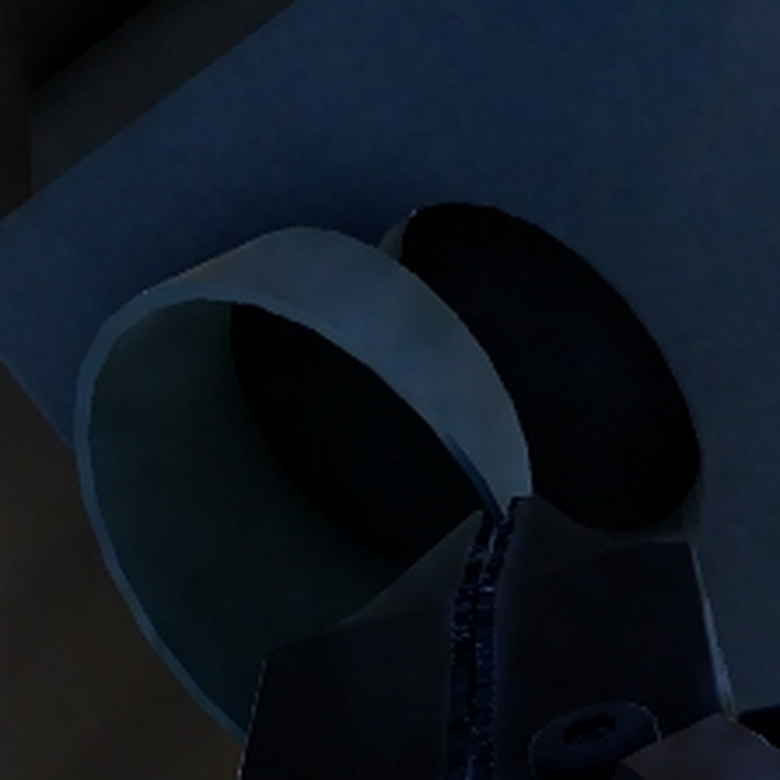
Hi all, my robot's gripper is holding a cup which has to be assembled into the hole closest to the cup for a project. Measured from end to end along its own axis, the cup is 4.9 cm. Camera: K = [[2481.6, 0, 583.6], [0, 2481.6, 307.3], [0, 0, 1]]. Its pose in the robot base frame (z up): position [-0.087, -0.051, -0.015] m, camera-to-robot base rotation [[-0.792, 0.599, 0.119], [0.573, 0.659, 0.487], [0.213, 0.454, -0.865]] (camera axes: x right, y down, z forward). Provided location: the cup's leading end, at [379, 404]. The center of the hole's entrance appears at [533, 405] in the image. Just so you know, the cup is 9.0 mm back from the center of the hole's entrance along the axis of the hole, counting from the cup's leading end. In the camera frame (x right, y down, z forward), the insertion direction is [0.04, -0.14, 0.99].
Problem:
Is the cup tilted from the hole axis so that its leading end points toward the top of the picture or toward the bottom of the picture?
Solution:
Up

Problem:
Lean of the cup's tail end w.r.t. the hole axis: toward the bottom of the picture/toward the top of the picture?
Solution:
Down

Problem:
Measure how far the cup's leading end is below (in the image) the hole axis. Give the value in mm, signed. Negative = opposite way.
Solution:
-2

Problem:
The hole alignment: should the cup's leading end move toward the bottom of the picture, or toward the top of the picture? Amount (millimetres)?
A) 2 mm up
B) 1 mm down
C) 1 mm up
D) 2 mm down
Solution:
D

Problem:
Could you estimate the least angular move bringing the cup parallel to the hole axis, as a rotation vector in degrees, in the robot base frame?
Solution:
[3, -1, 0]

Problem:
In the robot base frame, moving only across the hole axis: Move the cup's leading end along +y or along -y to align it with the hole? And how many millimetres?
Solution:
8 mm +y

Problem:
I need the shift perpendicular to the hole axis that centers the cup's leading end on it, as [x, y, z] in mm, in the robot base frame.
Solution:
[-9.4, 8.5, 3.9]

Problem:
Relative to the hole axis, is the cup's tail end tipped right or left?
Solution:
Right

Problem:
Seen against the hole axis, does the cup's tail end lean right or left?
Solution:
Right
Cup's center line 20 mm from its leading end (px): [355, 461]
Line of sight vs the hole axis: 11 degrees
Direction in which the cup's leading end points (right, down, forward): [0.02, -0.20, 0.98]
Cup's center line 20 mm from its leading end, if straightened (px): [348, 448]
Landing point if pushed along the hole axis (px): [391, 386]
